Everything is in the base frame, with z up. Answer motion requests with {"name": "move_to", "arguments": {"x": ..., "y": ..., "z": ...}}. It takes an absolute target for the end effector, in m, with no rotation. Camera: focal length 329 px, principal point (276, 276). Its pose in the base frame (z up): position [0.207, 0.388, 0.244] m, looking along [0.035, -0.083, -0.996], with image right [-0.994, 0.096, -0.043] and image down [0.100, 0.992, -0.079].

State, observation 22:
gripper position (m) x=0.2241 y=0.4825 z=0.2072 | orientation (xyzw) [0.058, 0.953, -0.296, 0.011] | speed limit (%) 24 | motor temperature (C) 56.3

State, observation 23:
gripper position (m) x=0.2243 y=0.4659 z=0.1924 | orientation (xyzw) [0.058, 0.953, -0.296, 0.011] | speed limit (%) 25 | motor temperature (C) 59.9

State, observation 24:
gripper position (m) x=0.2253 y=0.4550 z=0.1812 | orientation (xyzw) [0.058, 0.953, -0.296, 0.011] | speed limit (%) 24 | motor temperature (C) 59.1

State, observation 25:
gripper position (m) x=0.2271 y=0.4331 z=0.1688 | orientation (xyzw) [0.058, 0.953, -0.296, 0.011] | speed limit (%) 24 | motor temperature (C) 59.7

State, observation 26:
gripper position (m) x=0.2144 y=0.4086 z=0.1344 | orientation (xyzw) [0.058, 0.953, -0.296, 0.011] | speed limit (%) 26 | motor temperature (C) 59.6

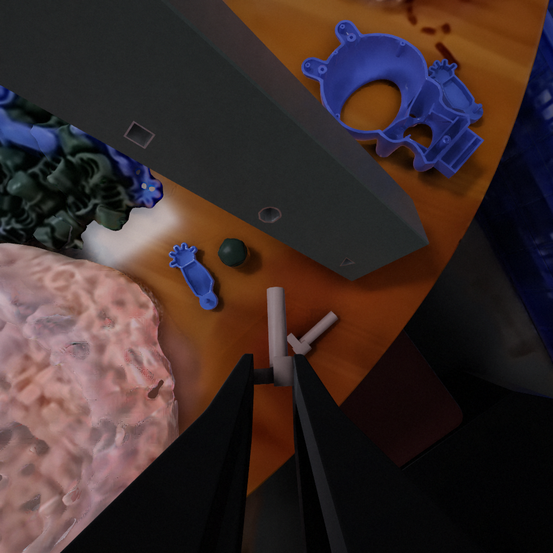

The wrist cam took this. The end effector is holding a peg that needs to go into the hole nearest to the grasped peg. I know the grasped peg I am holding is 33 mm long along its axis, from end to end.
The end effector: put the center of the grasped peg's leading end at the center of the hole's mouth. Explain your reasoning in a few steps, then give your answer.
Now at x=0.2144 y=0.4086 z=0.1344
Move by x=-0.0001 y=-0.0302 z=-0.0121
x: 0.2144 - 0.0001 = 0.2143
y: 0.4086 - 0.0302 = 0.3784
z: 0.1344 - 0.0121 = 0.1223
So: {"name": "move_to", "arguments": {"x": 0.2143, "y": 0.3784, "z": 0.1223}}
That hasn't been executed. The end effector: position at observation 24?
x=0.2253 y=0.4550 z=0.1812
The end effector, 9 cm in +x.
{"name": "move_to", "arguments": {"x": 0.3044, "y": 0.4086, "z": 0.1344}}
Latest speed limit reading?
26%
